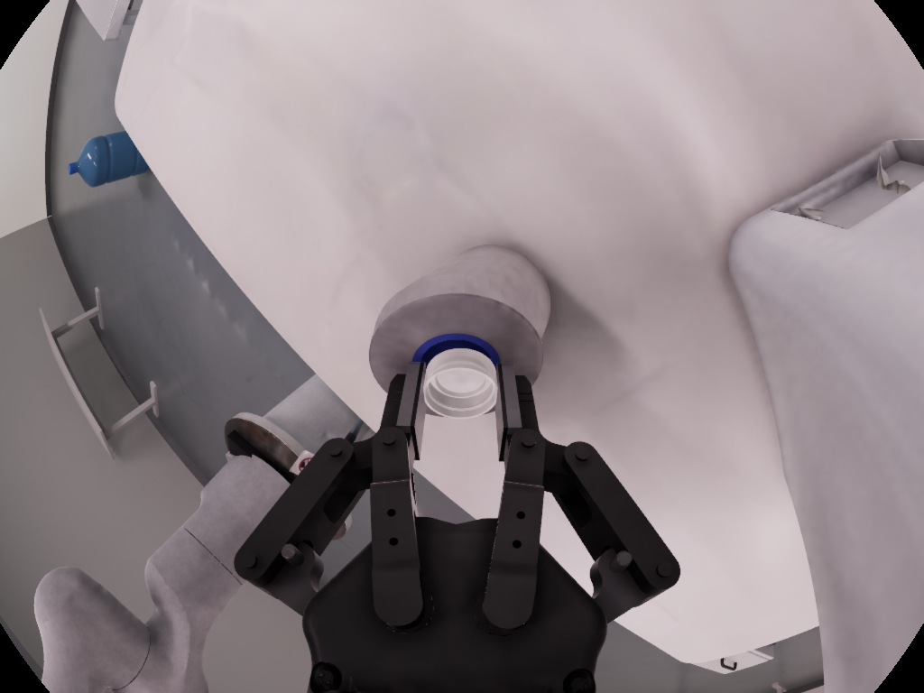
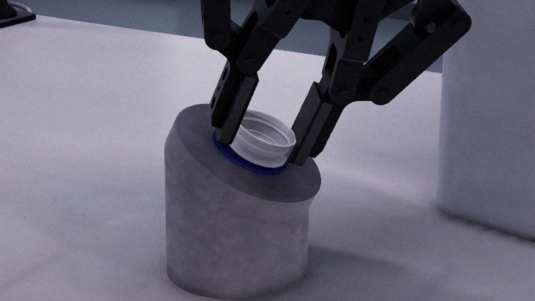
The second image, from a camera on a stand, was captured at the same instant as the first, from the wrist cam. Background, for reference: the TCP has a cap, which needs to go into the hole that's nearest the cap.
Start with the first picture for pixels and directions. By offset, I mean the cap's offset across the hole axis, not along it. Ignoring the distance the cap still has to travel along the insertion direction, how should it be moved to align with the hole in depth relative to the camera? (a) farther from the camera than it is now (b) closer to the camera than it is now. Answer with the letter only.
b
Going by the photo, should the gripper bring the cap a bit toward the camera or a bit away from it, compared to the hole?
A bit toward the camera, 2 mm.
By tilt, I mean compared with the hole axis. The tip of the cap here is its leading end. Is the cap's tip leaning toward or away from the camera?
It's leaning away from the camera.
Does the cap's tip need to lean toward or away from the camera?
It needs to lean toward the camera.
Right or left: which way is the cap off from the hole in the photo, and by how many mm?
Right, 2 mm
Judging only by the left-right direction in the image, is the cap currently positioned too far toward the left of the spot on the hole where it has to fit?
No
